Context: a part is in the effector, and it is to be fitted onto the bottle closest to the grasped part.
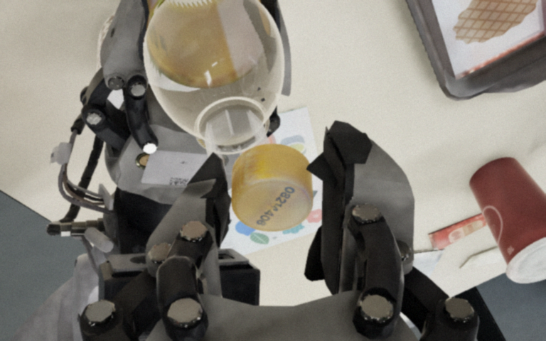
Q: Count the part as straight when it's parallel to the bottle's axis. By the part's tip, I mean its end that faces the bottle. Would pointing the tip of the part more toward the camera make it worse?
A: No
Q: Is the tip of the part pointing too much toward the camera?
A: No
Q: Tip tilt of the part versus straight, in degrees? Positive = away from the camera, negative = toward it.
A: +7°
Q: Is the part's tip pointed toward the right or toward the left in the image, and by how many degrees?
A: Toward the right, 12°
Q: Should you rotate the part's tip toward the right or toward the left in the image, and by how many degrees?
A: Toward the left, 12°
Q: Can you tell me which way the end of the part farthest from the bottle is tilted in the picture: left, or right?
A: Left
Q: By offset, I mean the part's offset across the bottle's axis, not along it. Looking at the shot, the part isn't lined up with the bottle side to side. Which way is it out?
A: Right
